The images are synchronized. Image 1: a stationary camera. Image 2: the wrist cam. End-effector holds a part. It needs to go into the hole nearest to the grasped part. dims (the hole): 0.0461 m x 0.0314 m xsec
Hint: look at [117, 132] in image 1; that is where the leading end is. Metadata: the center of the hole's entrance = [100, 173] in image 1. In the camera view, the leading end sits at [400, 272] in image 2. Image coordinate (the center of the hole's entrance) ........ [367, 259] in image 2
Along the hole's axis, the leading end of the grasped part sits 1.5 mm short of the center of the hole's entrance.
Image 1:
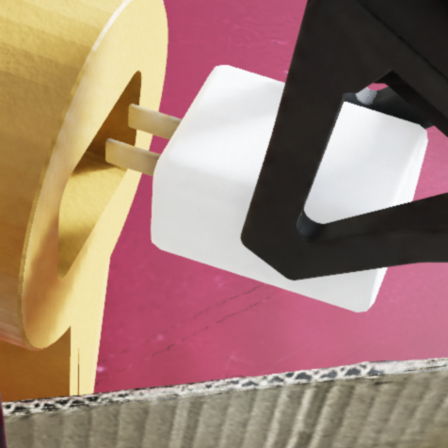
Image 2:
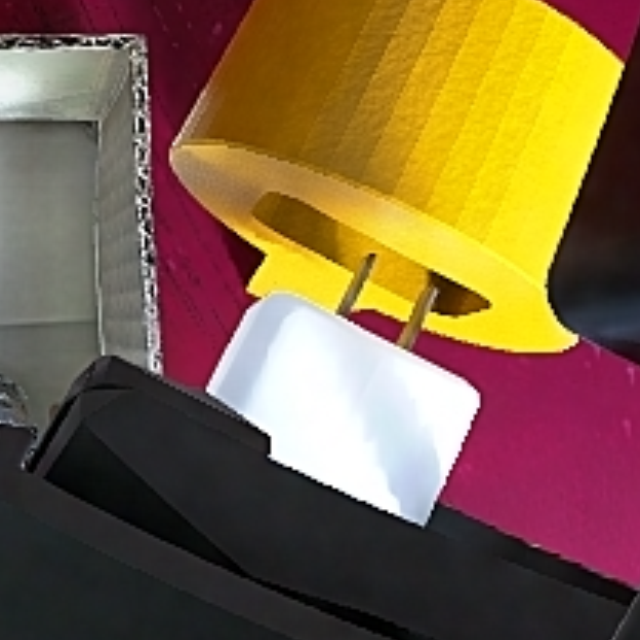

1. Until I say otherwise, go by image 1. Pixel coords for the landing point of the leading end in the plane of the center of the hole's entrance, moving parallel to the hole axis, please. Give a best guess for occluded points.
[111, 129]
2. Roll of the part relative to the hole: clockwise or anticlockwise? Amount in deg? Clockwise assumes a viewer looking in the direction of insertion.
Clockwise, 1 degree
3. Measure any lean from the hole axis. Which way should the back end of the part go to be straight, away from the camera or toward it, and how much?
Away from the camera, 3 degrees.
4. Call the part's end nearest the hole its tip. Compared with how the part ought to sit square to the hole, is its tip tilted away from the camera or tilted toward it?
Away from the camera
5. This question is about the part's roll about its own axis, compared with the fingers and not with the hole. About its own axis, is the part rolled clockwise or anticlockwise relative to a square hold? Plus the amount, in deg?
Anticlockwise, 2 degrees
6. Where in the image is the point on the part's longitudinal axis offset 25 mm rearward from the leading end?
[226, 166]
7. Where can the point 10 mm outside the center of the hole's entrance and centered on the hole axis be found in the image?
[143, 188]
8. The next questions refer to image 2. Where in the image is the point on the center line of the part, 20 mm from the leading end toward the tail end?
[353, 371]
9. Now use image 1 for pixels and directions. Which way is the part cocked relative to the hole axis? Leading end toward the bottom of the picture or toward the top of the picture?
Down
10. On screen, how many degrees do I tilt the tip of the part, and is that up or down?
2°, up
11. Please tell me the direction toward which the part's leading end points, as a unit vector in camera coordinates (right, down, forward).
[-0.95, -0.31, 0.06]
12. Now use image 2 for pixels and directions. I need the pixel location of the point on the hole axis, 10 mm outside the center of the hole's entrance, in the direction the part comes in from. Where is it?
[344, 306]
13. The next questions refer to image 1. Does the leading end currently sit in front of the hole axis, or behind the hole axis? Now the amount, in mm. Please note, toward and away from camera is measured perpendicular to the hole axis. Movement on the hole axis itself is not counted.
In front, 3.2 mm
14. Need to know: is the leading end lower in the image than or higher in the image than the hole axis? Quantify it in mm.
Higher, 9.9 mm
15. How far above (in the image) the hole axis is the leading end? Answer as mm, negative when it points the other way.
9.9
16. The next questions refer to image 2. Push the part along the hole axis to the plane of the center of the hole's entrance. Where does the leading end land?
[403, 265]
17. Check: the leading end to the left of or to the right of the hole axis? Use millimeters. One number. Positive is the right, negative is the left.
6.5
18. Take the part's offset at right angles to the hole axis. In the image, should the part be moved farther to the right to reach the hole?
No
